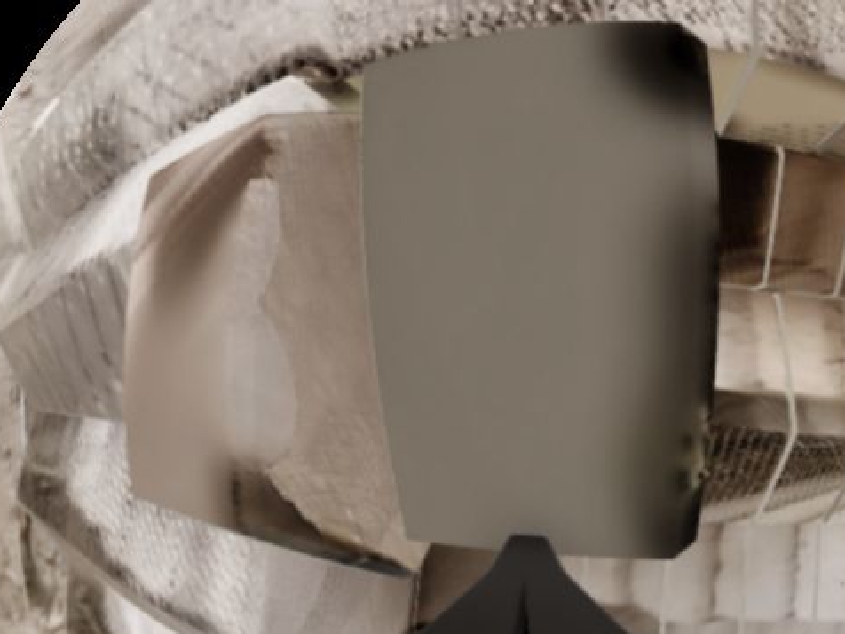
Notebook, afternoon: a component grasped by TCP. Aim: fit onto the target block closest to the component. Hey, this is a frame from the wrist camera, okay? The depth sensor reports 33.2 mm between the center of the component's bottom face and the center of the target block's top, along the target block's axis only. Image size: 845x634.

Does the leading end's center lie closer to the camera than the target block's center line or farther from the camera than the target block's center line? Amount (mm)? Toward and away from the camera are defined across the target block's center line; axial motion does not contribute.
5.7 mm farther

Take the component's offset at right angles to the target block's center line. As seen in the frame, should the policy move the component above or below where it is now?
Below

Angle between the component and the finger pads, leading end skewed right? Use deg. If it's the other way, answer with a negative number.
-79

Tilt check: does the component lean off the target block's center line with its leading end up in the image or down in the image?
down

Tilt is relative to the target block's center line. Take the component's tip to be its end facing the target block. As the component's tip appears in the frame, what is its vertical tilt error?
Tip tilted down
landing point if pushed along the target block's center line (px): x=420, y=290
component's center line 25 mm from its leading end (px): x=550, y=284
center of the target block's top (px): x=415, y=338

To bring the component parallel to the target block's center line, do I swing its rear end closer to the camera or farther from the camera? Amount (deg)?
0 degrees
